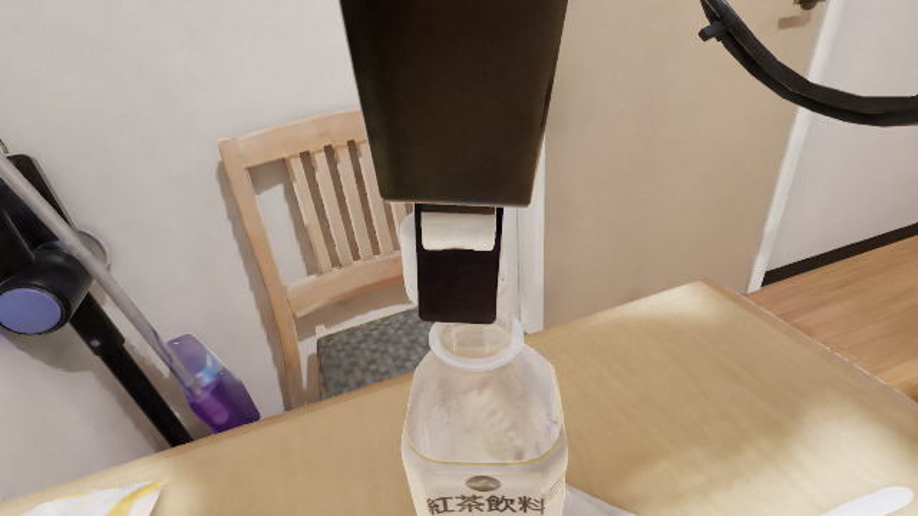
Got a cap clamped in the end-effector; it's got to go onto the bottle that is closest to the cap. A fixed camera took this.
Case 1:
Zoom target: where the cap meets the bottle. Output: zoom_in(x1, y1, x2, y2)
zoom_in(360, 210, 550, 400)
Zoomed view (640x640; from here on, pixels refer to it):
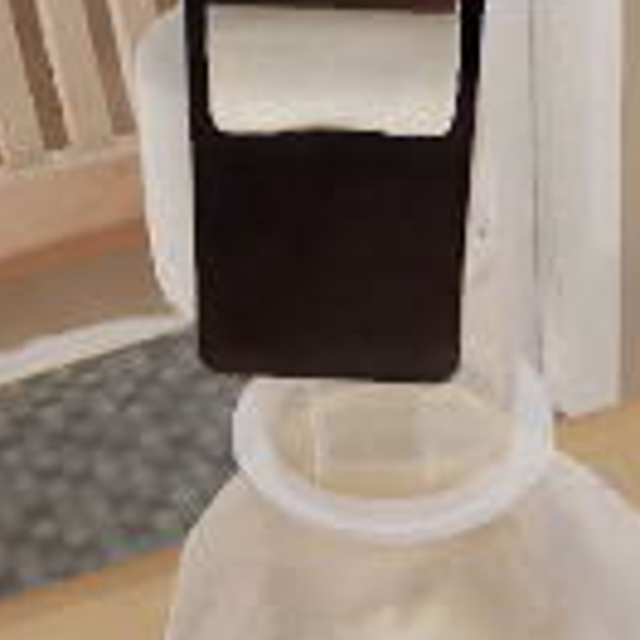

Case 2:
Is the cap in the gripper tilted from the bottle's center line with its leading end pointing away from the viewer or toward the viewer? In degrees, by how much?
Toward, 1 degree

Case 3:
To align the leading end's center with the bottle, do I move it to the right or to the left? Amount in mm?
Right, 4.8 mm

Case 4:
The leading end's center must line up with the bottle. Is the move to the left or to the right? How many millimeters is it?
Right, 4.8 mm
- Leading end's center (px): [325, 241]
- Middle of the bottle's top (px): [377, 249]
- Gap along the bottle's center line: 2.2 mm
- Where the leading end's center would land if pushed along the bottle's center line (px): [327, 261]
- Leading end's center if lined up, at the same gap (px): [376, 230]
